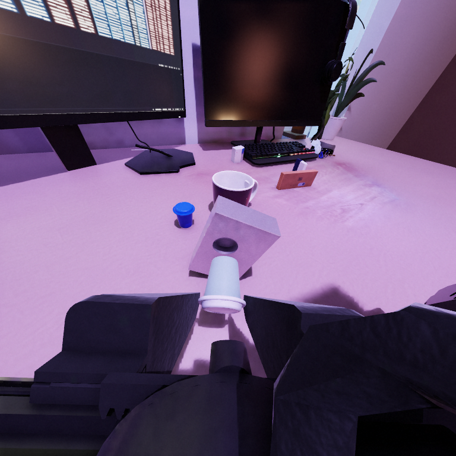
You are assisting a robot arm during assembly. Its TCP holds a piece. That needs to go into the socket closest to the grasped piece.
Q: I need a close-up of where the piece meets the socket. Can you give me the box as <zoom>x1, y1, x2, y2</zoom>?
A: <zoom>170, 200, 310, 340</zoom>
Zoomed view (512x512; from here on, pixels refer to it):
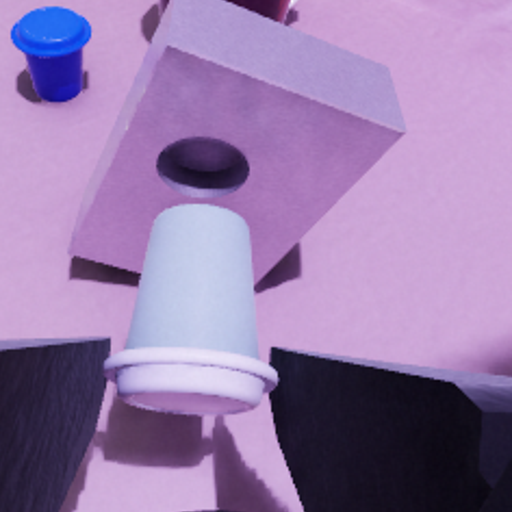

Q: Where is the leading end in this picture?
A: (201, 223)

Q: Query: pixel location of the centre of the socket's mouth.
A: (202, 169)

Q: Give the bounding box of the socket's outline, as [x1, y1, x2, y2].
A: [156, 136, 249, 197]

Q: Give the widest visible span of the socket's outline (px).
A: 93

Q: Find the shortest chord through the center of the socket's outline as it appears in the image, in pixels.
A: 61

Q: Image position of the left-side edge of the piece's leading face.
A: (154, 220)

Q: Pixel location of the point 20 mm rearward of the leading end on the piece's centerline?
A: (195, 301)

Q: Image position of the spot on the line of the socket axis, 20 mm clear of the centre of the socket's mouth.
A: (197, 226)

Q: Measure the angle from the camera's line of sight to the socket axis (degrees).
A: 50

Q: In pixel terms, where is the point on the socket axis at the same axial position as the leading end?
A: (197, 233)

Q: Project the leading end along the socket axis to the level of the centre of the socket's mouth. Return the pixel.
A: (206, 159)

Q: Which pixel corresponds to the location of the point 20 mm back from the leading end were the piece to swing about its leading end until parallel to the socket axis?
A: (195, 295)

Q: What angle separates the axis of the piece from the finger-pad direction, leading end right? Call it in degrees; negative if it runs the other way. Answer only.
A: 1

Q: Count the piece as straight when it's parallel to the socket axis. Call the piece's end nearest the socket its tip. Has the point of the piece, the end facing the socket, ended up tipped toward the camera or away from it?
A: Toward the camera

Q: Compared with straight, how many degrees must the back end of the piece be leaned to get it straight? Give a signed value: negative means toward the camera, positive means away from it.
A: -10°

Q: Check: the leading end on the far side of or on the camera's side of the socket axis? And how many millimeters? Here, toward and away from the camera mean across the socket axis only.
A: 4.5 mm to the camera's side

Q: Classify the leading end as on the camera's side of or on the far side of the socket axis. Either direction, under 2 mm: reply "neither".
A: camera's side
